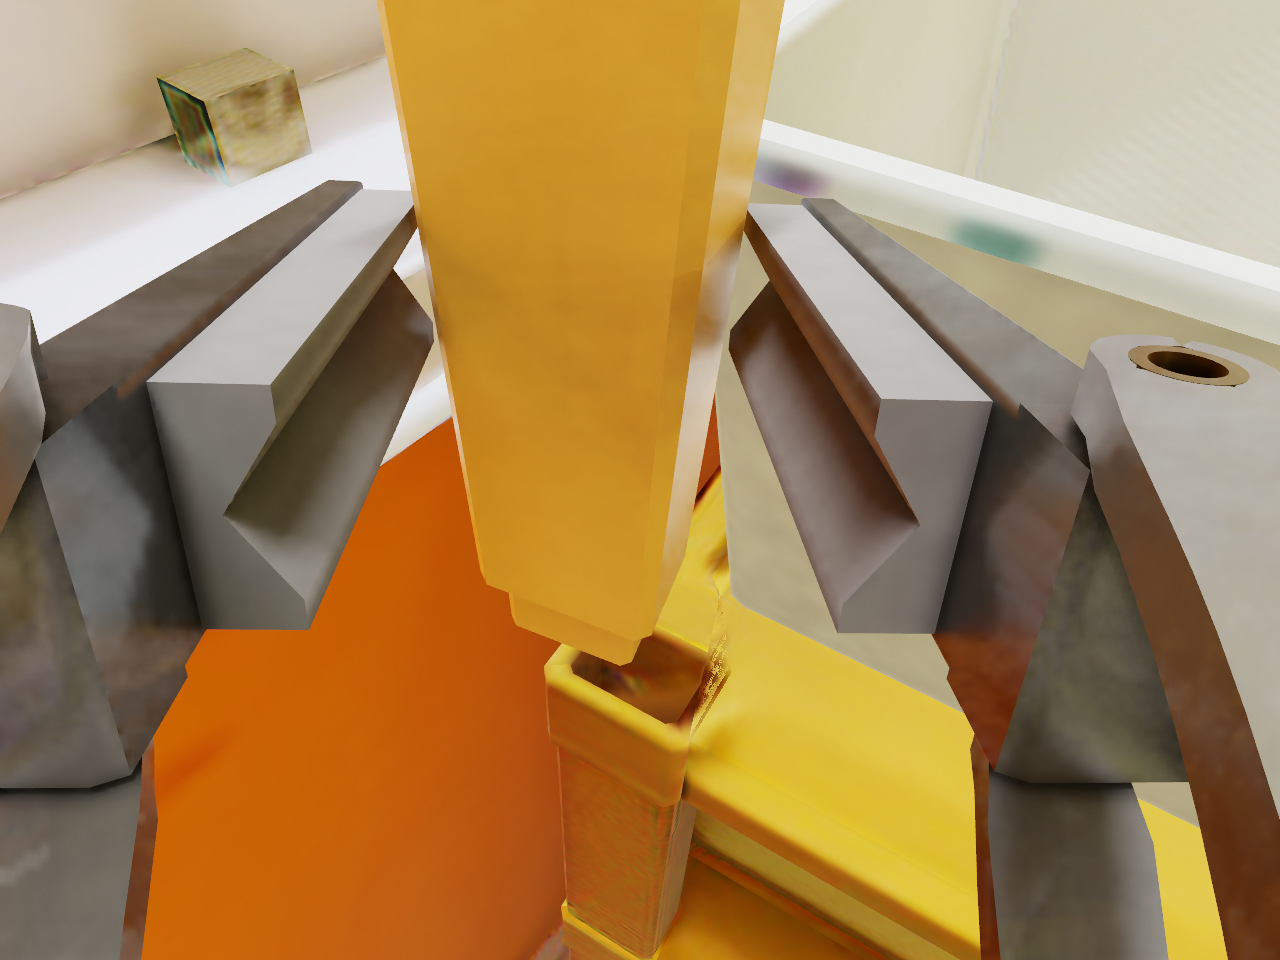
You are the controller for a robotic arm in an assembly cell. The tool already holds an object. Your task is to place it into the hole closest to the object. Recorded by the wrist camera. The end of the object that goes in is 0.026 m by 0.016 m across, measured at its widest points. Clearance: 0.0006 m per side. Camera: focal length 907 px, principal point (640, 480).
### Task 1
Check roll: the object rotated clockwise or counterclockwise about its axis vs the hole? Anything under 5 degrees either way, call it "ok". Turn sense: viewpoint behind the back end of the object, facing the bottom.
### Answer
counterclockwise
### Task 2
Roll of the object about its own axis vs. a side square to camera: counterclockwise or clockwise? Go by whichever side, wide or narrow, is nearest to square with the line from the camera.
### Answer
clockwise
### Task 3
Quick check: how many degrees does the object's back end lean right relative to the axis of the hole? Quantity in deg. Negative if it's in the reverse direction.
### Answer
+1
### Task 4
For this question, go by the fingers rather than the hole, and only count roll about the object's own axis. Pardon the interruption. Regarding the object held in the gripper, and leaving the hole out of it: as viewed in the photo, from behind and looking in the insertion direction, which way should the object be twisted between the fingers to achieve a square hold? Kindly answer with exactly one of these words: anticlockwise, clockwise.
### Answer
anticlockwise
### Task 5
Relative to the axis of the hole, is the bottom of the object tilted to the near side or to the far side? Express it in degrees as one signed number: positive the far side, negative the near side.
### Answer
+8
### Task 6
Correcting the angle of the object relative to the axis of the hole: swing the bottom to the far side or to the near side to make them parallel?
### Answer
near side
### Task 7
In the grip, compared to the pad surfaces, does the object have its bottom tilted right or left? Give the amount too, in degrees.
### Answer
right, 1 degree
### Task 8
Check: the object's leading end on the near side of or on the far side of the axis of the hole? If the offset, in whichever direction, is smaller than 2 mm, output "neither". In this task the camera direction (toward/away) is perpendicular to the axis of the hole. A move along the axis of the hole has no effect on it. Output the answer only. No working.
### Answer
neither
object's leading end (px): (583, 611)
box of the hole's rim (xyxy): [565, 614, 710, 729]
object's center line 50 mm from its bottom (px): (584, 466)
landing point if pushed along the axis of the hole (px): (584, 669)
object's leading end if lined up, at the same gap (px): (642, 611)
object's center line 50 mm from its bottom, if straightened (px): (583, 433)
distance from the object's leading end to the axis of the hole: 12.0 mm
